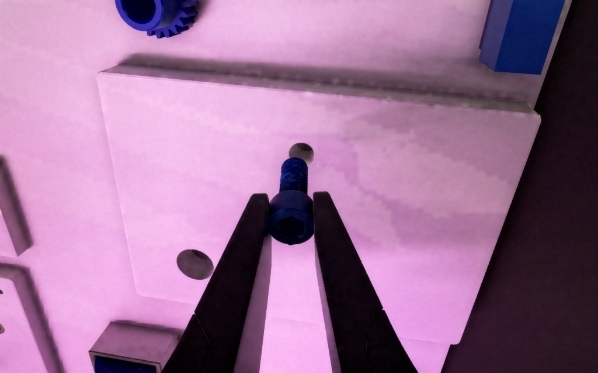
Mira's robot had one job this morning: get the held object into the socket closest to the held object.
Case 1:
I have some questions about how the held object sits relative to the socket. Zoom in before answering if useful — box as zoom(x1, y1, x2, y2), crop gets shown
zoom(230, 100, 360, 230)
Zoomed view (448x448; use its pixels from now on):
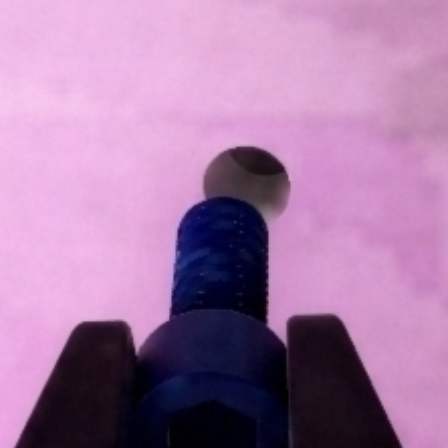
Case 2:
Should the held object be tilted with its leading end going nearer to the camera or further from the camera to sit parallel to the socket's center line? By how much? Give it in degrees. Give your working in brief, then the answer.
Leading end at (223,231)
20 mm back along its center line: (213,367)
If it were straight, that would be at (183,338)
The difference has a component of 18.6 px further from the camera
At about 10.67 px/mm, that's 18.6 / 10.67 = 1.7 mm
Its back end leans asin(1.7 / 20) = 5° that way, so its leading end points nearer to the camera
Answer: Further, 5°
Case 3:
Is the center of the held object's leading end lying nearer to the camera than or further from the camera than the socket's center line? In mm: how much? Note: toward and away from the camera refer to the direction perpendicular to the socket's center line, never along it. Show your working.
Leading end at (223,231), socket at (247,187)
Gap along the axis ≈ 16.9 mm
Pushed straight in, it lands at (248,162)
Its miss has a component of 24.8 px nearer to the camera
Scale that way ≈ 8.86 px/mm
Offset = 24.8 / 8.86 = 2.8 mm
Answer: Nearer, 2.8 mm
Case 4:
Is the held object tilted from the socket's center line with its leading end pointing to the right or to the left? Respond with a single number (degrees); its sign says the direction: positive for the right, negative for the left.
-9
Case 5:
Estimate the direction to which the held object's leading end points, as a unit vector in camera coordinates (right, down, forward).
[0.03, -0.58, 0.81]
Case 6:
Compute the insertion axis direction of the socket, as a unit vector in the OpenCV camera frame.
[0.15, -0.47, 0.87]
